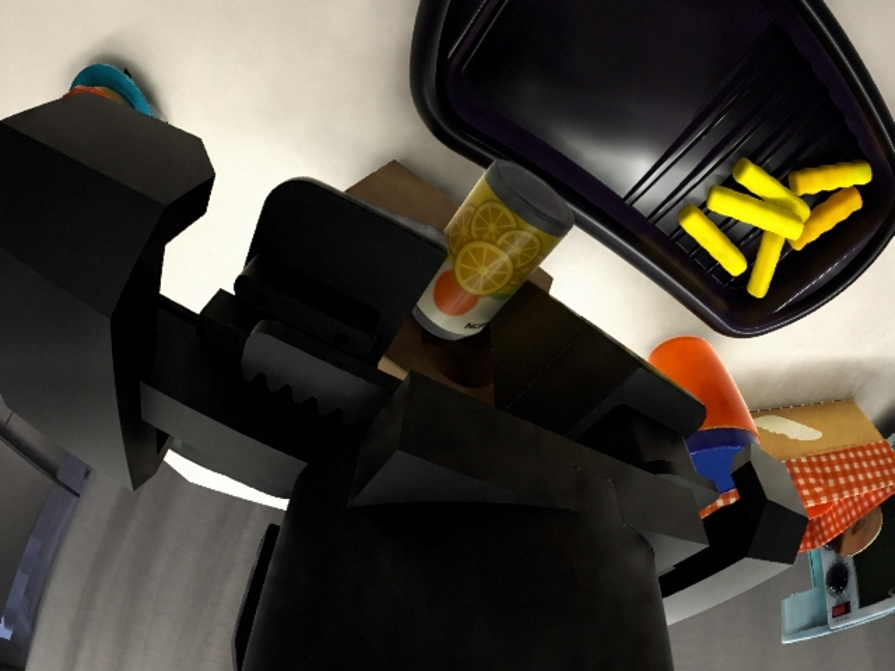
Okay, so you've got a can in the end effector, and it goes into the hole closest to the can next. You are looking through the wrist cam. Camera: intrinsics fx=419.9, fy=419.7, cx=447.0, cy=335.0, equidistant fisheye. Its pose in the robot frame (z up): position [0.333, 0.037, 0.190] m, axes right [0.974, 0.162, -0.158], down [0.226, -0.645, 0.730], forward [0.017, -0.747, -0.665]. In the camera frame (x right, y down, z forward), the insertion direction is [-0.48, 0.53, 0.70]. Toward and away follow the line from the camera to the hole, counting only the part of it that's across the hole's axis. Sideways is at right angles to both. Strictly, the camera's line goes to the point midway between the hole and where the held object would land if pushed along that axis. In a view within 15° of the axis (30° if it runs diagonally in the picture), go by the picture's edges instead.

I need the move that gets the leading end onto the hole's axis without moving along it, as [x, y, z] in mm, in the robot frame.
[13.2, -4.8, 1.8]

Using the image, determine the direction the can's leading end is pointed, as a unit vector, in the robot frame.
[-0.34, -0.94, 0.09]

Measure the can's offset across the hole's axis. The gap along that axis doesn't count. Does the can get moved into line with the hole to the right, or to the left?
right

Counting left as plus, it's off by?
14 mm

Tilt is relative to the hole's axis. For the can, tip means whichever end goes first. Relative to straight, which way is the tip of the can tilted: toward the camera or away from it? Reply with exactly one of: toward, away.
toward

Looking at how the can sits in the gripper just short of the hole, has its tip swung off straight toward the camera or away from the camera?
Its tip has swung 5° toward the camera.

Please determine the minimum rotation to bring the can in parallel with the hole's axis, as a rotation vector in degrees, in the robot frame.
[5, -2, 0]

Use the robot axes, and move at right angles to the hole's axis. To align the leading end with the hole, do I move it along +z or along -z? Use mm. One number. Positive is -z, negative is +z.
-2
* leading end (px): (440, 312)
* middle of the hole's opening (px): (464, 345)
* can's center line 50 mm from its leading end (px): (530, 198)
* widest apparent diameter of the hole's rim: 96 px
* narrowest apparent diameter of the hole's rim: 66 px
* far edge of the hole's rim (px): (483, 321)
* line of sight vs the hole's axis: 46°
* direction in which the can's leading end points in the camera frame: [-0.50, 0.59, 0.63]
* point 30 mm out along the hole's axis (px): (514, 294)
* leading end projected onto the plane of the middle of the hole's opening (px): (430, 324)
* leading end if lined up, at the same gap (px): (474, 334)
